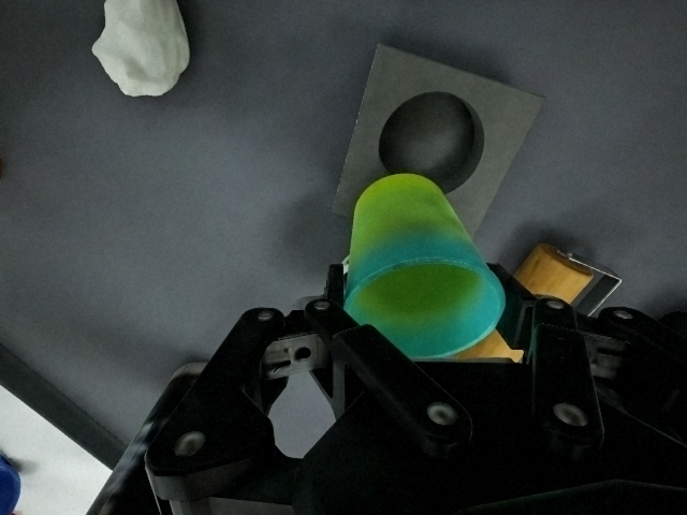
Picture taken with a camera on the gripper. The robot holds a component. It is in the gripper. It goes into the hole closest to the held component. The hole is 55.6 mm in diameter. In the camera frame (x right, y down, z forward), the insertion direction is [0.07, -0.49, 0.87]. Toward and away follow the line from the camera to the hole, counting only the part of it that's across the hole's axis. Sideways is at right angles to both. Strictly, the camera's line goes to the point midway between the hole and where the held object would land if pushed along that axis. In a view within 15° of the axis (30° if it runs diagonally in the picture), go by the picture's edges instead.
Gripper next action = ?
Tilt the component's back end 13 degrees toward the viewer, pivoting on its leading end. Shift the component 27.0 mm to the right and 25.3 mm toward the viewer. Then push it straight in.
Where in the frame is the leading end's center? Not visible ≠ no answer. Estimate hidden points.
(399, 212)
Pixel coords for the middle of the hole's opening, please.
(430, 148)
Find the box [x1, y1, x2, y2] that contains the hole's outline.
[378, 91, 484, 197]
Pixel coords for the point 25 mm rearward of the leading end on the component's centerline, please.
(405, 240)
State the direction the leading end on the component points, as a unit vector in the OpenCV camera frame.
[0.00, -0.67, 0.74]
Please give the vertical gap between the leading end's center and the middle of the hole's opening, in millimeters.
7.1 mm
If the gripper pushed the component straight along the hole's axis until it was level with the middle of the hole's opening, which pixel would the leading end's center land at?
(398, 207)
